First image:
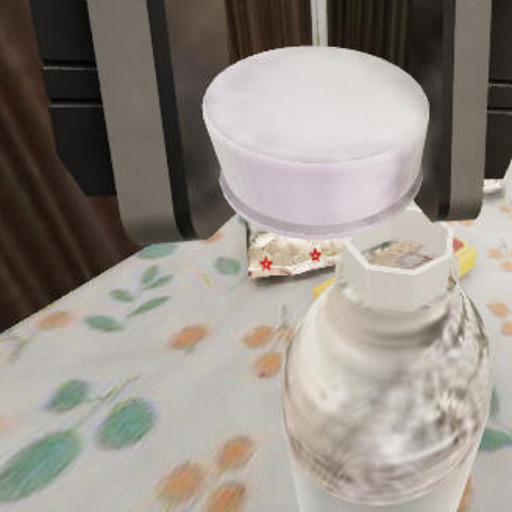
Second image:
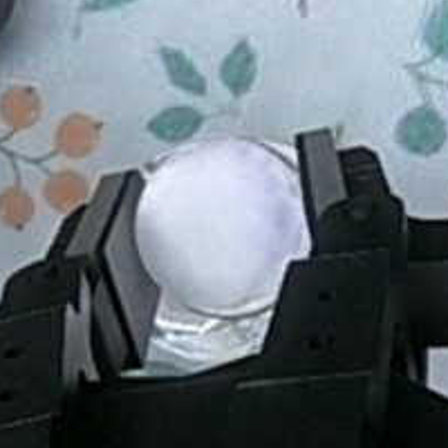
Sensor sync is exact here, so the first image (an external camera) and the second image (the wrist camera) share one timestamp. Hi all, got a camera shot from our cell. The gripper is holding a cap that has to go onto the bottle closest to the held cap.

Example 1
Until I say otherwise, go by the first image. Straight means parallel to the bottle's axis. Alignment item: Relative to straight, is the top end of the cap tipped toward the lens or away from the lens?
The top end is tipped 16° toward the lens.
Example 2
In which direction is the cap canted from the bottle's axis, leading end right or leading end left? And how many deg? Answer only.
Left, 1°
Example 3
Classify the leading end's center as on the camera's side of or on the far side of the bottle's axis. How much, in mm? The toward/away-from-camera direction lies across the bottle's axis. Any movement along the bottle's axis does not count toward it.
Camera's side, 9.7 mm
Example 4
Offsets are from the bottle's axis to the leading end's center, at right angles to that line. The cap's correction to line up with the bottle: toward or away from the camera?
Away
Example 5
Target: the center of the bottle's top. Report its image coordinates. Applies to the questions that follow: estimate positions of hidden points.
(401, 235)
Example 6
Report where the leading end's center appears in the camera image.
(329, 163)
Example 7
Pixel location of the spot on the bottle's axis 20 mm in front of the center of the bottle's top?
(406, 157)
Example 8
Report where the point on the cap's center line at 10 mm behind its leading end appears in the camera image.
(326, 113)
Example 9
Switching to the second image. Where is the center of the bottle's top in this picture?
(187, 275)
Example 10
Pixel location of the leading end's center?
(232, 235)
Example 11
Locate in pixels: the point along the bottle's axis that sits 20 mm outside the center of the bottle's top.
(169, 291)
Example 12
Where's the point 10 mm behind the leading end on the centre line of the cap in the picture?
(223, 226)
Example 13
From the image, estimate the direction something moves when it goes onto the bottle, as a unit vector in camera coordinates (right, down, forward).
[0.12, -0.01, 0.99]
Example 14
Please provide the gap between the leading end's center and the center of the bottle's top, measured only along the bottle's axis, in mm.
23.2 mm
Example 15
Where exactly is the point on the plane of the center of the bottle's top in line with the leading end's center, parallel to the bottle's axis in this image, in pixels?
(245, 223)
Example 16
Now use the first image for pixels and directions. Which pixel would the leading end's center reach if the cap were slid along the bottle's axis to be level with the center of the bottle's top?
(334, 267)
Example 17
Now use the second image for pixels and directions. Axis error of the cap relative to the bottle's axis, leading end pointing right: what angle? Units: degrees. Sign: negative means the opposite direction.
3
